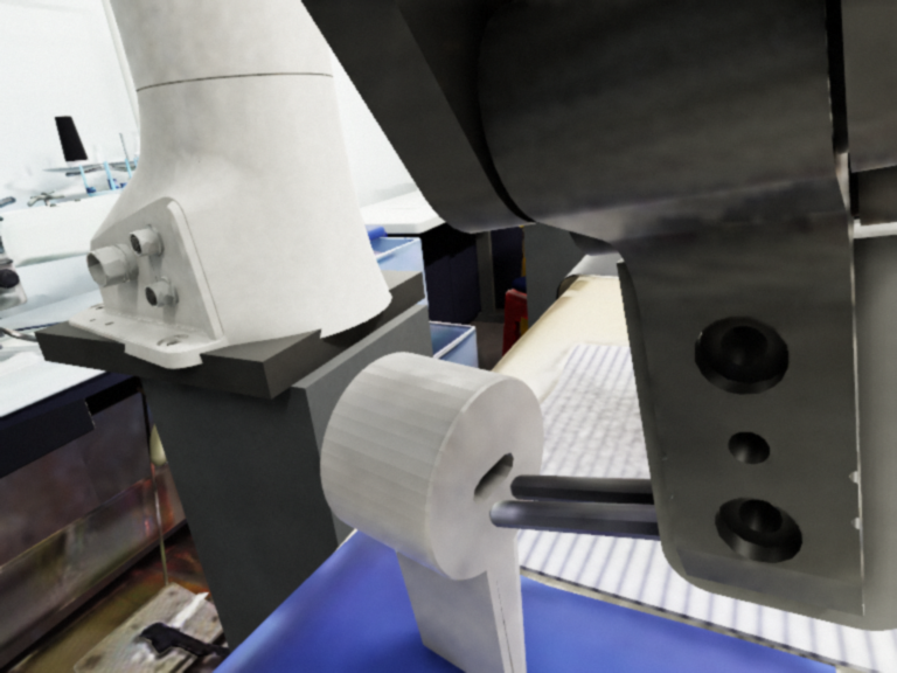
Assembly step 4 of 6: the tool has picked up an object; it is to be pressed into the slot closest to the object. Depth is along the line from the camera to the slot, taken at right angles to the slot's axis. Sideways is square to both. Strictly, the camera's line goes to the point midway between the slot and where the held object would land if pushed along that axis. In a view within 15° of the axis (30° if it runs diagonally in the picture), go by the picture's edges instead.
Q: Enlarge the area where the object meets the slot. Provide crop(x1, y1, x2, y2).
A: crop(340, 313, 700, 673)
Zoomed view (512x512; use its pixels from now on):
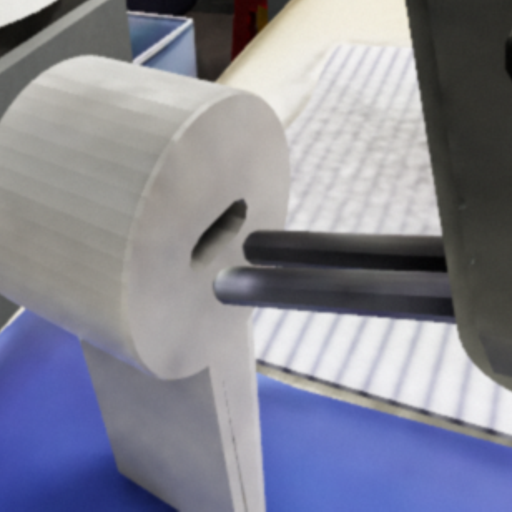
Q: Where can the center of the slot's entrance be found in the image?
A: [219, 234]
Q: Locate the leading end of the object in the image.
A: [232, 264]
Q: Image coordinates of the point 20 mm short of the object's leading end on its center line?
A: [387, 275]
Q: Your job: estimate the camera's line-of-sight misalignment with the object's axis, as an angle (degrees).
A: 52°
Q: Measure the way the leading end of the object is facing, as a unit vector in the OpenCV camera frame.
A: [-0.73, 0.14, 0.67]
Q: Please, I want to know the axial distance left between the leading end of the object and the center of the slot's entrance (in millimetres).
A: 4.7 mm
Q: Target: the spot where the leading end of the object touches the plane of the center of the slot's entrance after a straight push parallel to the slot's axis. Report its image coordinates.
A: [200, 252]
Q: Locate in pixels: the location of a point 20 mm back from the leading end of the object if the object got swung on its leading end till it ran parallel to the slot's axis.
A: [394, 328]
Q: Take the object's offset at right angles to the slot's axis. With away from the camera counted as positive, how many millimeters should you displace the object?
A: 3.2 mm
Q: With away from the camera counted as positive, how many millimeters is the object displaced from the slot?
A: -3.2 mm
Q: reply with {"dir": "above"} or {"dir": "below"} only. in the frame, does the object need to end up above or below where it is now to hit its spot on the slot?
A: {"dir": "above"}
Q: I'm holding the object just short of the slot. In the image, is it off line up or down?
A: down
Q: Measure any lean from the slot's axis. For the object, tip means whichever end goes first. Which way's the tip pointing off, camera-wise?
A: Away from the camera.
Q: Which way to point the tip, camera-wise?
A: Toward the camera.
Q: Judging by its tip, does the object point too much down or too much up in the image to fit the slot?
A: down
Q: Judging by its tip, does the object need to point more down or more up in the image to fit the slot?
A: up
